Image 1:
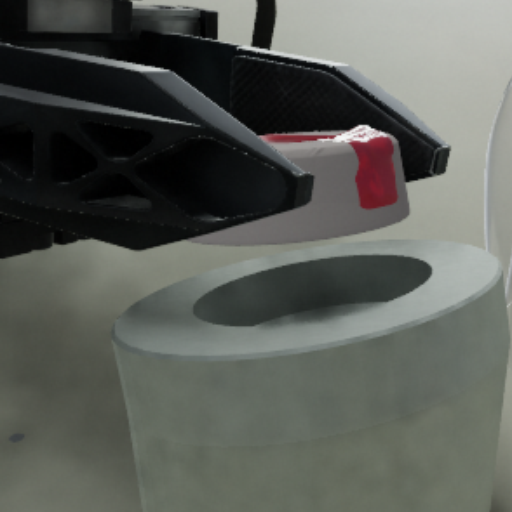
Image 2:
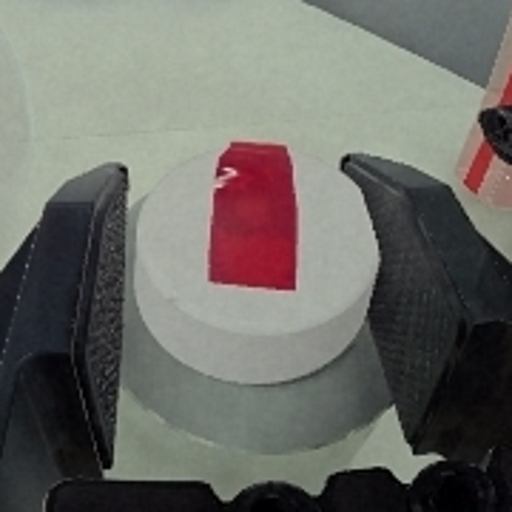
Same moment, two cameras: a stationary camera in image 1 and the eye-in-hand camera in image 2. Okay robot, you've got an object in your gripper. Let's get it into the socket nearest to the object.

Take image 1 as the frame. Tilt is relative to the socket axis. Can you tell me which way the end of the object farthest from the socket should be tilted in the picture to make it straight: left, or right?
Left

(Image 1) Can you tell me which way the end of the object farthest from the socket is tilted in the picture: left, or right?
Right

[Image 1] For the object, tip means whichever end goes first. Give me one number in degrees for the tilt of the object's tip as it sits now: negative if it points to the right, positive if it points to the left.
+3°

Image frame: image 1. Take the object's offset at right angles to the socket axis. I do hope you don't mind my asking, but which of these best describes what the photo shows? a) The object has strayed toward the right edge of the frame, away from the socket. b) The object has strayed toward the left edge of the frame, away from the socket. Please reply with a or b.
b

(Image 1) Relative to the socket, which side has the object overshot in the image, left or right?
Left

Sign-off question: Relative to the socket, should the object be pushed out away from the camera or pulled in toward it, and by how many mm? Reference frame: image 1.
In toward the camera, 6 mm

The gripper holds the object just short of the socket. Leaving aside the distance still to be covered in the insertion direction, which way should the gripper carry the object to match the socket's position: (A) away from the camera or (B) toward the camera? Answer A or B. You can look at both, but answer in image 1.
B

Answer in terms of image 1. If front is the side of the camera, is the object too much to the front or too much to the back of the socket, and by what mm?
Too much to the back, 6 mm.
